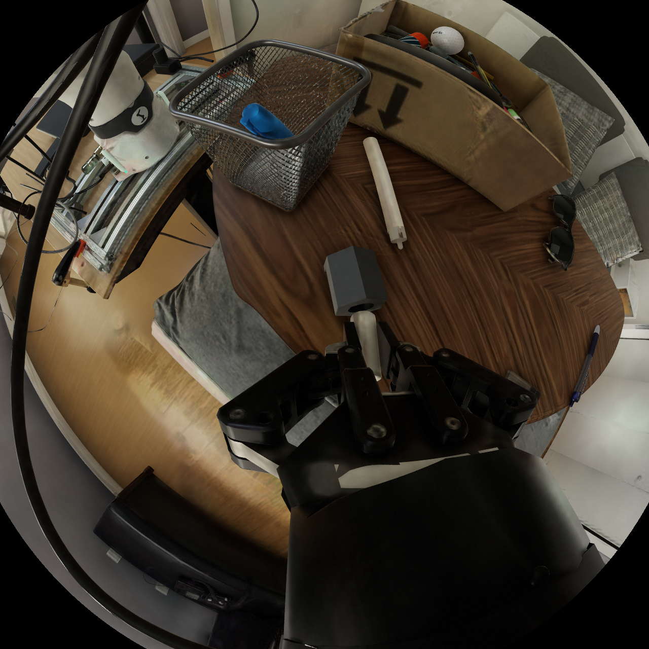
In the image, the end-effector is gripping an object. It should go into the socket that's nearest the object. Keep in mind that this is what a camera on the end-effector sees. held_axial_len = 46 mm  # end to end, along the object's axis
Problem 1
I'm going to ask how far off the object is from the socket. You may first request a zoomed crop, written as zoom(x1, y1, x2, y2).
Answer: zoom(320, 280, 420, 380)
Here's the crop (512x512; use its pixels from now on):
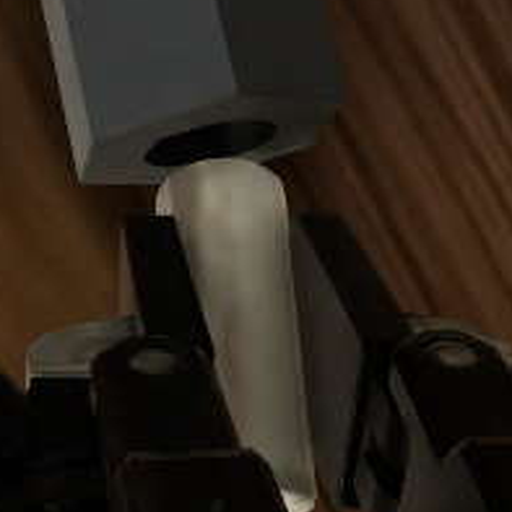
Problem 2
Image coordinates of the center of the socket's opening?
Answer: (209, 144)
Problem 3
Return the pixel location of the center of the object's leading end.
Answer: (217, 188)
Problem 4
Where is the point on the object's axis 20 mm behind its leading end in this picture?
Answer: (229, 320)
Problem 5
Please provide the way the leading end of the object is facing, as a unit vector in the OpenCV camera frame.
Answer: [-0.01, -0.87, 0.50]
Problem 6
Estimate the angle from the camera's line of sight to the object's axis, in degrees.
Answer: 59
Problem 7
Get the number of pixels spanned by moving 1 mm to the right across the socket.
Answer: 7.3
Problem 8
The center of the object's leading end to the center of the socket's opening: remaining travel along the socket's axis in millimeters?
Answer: 6.3 mm
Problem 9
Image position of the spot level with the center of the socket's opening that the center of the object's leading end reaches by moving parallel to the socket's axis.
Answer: (207, 145)
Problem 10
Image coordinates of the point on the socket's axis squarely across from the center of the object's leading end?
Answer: (219, 187)
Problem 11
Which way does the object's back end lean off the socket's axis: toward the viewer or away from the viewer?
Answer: toward
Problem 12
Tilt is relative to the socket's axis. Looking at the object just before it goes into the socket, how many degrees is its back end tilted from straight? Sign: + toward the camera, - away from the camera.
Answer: +18°
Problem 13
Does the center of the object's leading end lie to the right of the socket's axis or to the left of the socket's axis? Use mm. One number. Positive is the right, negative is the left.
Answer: -0.3
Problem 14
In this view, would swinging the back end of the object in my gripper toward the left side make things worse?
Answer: Yes
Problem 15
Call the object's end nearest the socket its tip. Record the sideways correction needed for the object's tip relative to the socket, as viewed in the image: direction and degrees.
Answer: Left, 6°
